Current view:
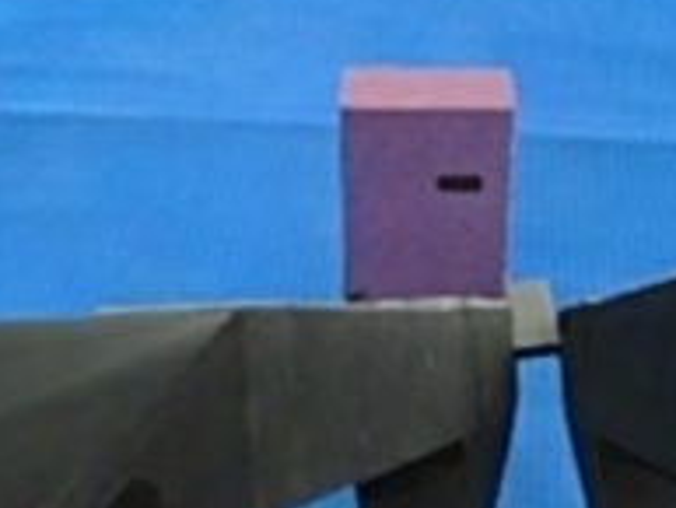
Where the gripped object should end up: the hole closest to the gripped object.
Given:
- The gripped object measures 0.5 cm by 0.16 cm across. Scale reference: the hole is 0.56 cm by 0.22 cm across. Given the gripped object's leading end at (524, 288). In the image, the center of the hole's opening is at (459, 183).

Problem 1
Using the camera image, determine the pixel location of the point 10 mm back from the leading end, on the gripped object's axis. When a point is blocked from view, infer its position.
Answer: (534, 335)
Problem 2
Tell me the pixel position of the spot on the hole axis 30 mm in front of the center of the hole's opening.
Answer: (471, 308)
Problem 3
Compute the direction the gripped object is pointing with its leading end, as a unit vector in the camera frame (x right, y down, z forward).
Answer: [-0.09, -0.47, 0.87]
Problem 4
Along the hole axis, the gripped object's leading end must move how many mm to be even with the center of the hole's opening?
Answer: 23.8 mm
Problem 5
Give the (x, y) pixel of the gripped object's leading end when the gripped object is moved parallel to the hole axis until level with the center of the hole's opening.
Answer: (508, 192)
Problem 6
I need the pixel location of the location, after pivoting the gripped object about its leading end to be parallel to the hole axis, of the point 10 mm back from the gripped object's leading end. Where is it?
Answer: (533, 337)
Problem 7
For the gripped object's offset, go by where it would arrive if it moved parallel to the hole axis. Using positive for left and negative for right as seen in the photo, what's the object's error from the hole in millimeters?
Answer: -6.0 mm
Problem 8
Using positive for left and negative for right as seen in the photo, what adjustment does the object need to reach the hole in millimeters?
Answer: +6.0 mm
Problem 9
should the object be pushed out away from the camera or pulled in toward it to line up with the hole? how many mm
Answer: pulled in toward the camera, 2.1 mm
